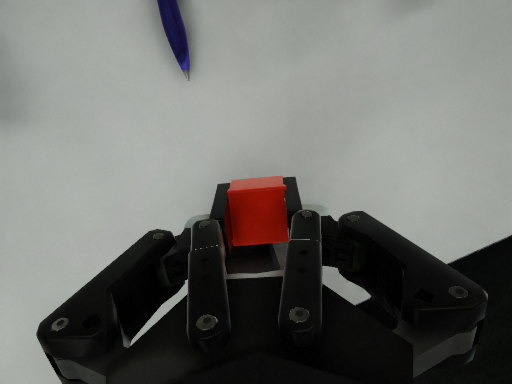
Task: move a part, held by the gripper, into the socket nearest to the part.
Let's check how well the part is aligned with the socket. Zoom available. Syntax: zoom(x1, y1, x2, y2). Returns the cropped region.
zoom(160, 110, 370, 320)
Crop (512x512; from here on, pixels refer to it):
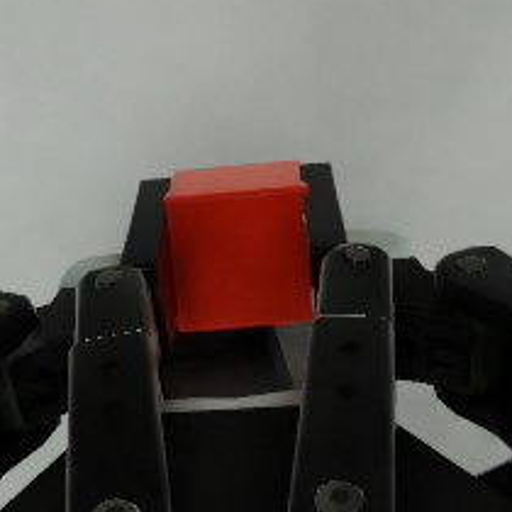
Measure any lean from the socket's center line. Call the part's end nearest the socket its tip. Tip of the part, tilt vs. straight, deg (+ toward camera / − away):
19.3°
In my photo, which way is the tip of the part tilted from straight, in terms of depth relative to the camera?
Toward the camera
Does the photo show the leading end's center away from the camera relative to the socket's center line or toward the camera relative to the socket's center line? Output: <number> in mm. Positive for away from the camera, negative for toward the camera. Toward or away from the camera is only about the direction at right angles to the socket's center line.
-8
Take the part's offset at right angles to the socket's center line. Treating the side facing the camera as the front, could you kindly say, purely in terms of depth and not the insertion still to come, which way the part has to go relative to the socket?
Toward the back
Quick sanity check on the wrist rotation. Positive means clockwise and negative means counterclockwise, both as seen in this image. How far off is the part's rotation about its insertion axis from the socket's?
9.7°
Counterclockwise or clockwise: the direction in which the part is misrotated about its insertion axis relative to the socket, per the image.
clockwise
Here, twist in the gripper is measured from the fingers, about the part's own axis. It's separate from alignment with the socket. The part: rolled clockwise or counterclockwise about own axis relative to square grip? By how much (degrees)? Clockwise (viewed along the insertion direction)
0.7° counterclockwise
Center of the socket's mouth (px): (205, 352)
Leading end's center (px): (248, 305)
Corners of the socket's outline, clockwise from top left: (125, 320), (263, 295), (295, 388), (138, 420)
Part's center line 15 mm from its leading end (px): (242, 240)
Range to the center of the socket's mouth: 21.7 cm
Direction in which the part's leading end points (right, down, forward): [0.10, 0.97, 0.22]
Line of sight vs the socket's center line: 48.2°
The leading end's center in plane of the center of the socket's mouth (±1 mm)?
No
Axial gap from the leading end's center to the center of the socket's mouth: 19 mm
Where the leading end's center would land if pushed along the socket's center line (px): (255, 368)
